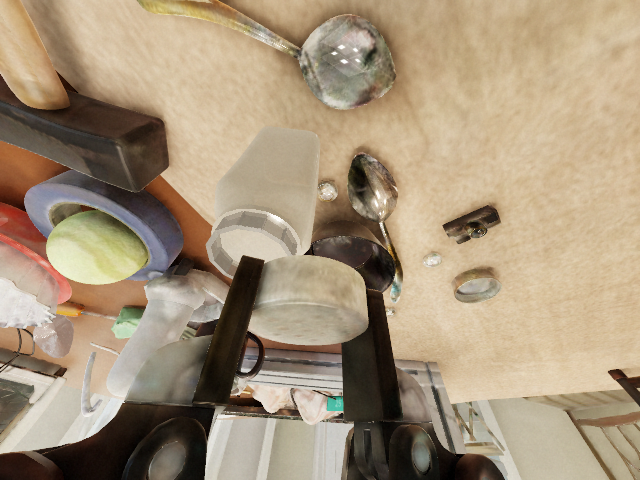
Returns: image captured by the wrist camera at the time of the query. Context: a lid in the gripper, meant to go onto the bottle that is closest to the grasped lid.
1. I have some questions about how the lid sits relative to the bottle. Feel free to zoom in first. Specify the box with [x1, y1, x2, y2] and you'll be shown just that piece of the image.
[170, 100, 500, 430]
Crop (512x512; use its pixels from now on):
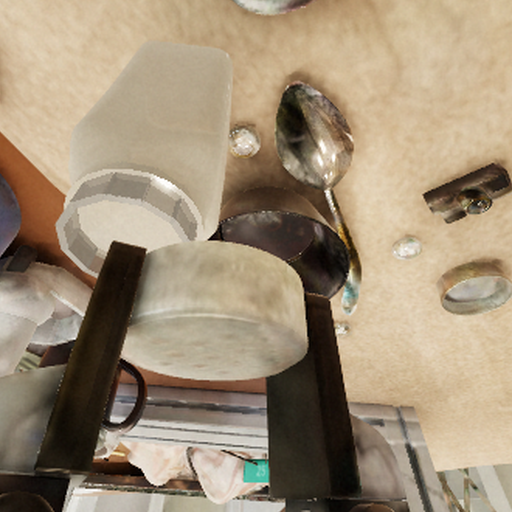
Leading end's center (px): (215, 287)
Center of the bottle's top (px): (125, 248)
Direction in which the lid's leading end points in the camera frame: [0.04, -0.77, 0.63]
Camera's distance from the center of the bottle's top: 9.3 cm
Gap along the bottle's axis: 9.6 mm
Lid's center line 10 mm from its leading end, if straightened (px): (210, 325)
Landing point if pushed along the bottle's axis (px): (218, 257)
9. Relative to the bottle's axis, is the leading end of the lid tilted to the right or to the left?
Left
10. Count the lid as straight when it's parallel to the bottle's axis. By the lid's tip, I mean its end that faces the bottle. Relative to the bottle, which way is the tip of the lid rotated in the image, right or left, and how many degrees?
Left, 3 degrees
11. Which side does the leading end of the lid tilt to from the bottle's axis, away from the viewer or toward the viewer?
Toward
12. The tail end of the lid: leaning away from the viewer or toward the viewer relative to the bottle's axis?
Away
